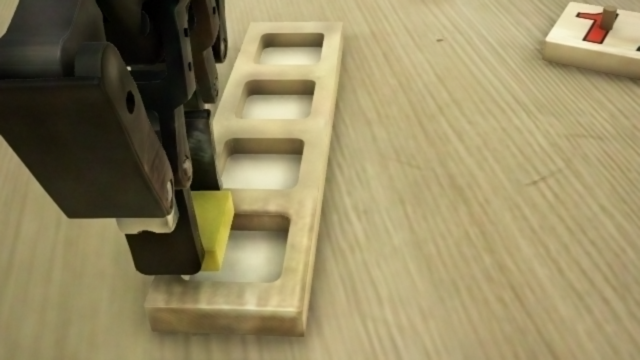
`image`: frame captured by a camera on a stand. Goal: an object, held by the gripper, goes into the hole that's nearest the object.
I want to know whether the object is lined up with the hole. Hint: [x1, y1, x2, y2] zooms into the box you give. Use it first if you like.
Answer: [40, 40, 360, 360]
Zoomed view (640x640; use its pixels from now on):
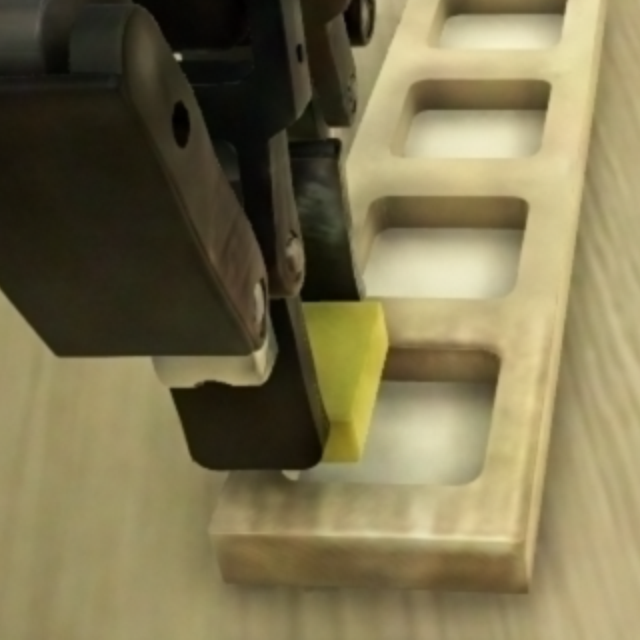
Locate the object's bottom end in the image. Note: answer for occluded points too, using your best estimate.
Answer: [294, 402]
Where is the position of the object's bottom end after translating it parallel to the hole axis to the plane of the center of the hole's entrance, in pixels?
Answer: [302, 433]
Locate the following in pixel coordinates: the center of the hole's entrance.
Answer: [395, 411]
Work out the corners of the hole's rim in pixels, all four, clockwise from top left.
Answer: [321, 344], [504, 348], [479, 486], [275, 479]
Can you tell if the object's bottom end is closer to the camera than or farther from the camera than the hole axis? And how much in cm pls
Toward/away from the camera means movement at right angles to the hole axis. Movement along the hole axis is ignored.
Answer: closer, 0.04 cm
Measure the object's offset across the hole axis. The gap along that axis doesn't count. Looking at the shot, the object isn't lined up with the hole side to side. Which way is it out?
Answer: Left
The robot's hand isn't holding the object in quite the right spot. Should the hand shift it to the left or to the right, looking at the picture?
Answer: It should shift it to the right.
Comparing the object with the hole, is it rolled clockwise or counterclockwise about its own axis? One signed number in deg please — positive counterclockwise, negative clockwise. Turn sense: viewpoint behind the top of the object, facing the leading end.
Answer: 2
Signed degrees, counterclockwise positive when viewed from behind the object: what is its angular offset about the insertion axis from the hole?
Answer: +2
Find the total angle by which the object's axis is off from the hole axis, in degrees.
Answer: 2°
